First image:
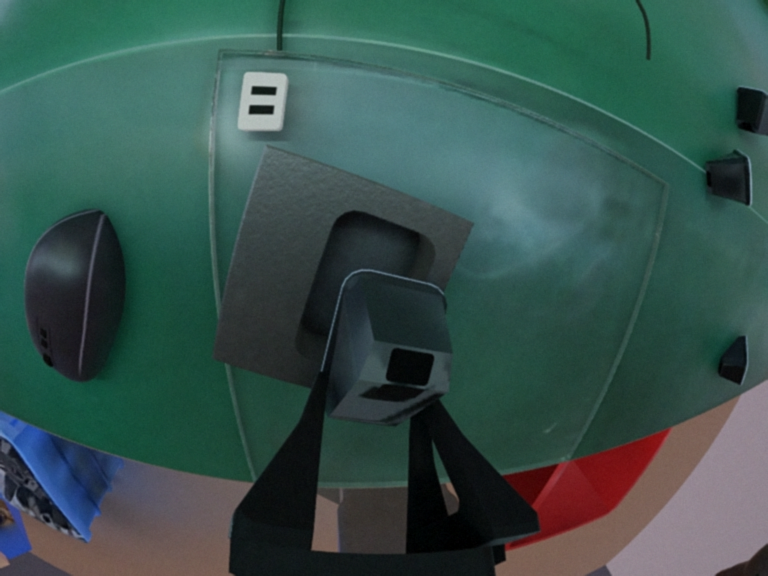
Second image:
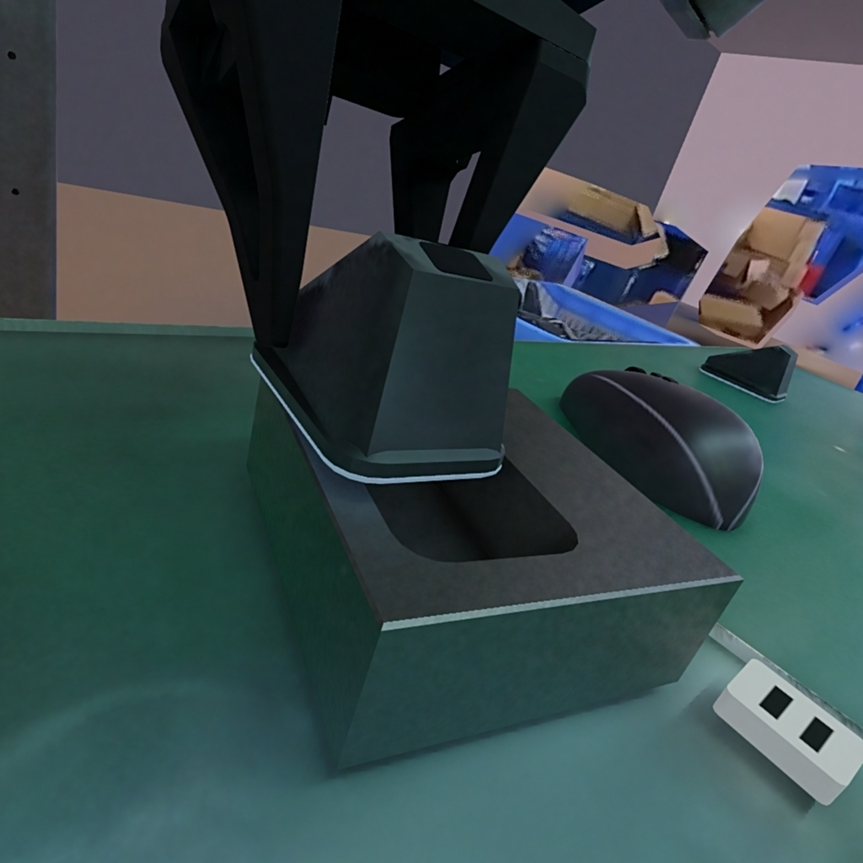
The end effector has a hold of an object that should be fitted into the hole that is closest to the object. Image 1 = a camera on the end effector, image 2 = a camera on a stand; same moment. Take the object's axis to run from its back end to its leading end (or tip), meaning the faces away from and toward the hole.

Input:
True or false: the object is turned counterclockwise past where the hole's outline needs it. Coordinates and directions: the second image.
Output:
True
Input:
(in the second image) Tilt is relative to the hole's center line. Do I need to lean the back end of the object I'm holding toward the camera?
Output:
Yes.
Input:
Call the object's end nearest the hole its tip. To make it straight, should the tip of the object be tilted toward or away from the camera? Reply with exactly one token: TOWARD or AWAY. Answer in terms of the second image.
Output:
AWAY
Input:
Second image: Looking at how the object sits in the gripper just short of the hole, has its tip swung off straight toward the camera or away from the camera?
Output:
Its tip has swung 2° toward the camera.
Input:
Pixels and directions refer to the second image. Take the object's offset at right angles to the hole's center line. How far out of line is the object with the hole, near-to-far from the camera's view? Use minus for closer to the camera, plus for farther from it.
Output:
+9 mm
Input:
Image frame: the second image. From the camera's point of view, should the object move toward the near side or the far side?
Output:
Toward the near side.
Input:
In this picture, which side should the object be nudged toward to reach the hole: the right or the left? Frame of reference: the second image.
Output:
It should be nudged toward the right.
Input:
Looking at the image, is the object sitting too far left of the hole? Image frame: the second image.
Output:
Yes
